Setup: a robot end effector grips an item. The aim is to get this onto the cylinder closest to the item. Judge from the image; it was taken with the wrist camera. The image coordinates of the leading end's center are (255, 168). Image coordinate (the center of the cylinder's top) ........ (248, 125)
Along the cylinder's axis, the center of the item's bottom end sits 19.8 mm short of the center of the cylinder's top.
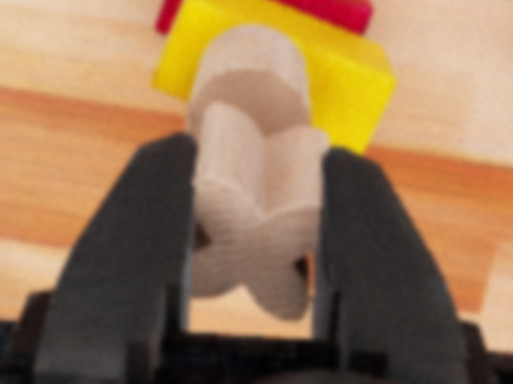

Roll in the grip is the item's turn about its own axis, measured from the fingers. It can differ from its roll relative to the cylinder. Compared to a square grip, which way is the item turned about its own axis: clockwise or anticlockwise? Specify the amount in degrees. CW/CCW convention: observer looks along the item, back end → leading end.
Clockwise, 10 degrees
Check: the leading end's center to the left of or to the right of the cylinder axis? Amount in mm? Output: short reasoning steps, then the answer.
Leading end at (255, 168), cylinder at (248, 125)
Gap along the axis ≈ 19.8 mm
Pushed straight on, it lands at (257, 124)
Its miss has a component of 9.3 px to the right
Scale that way ≈ 4.4 px/mm
Offset = 9.3 / 4.4 = 2.1 mm
Answer: Right, 2.1 mm
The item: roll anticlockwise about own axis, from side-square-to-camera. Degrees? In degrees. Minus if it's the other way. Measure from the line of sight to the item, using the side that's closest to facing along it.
-11
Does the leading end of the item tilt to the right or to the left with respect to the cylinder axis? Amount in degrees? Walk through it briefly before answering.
Leading end at (255, 168)
20 mm back along its center line: (252, 235)
If it were straight, that would be at (252, 226)
The difference has a component of 0.9 px to the right
At about 5.66 px/mm, that's 0.9 / 5.66 = 0.2 mm
Its back end leans asin(0.2 / 20) = 1° that way, so its leading end points to the left
Answer: Left, 1 degree
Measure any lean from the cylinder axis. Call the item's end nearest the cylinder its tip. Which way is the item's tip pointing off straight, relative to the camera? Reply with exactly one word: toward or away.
toward
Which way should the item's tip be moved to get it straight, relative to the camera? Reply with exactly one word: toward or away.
away
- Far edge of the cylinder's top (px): (244, 183)
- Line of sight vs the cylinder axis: 26 degrees
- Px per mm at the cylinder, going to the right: 4.4
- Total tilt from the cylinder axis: 5 degrees
